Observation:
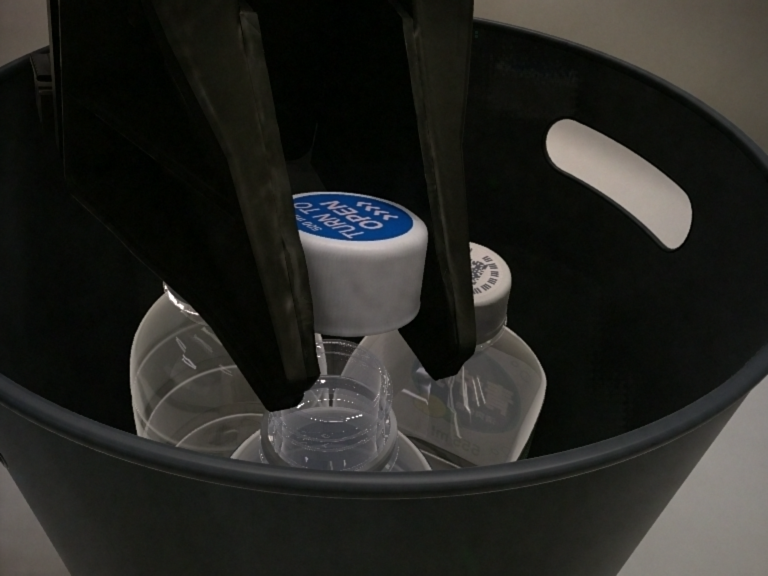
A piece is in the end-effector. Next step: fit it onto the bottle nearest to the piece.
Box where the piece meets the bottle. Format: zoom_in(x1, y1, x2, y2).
zoom_in(220, 180, 540, 500)
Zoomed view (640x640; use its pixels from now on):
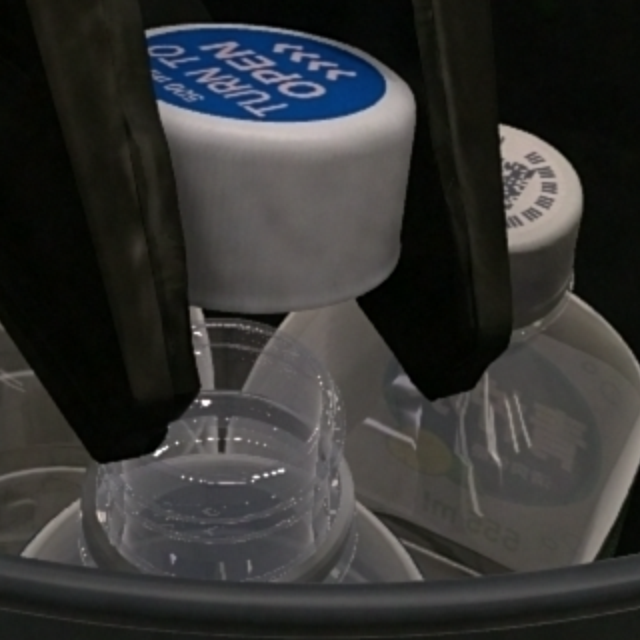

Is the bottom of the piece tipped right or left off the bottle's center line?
left

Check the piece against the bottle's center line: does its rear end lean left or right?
right

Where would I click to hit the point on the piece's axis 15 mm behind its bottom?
[251, 86]

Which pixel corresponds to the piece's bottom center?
[238, 233]

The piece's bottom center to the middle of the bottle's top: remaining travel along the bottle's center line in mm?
24 mm

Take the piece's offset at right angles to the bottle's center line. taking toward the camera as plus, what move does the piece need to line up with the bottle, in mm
-2 mm

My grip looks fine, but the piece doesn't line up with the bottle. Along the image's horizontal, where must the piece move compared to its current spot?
To the left of it.

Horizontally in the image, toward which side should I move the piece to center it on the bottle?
The left.

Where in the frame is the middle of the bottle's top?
[221, 394]

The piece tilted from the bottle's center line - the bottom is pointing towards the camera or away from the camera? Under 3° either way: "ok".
towards

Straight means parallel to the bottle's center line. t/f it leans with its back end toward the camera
false

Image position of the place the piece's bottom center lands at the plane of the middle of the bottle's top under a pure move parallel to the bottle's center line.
[232, 408]

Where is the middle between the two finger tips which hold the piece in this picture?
[350, 330]

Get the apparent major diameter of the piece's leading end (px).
327 px

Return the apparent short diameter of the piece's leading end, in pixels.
144 px
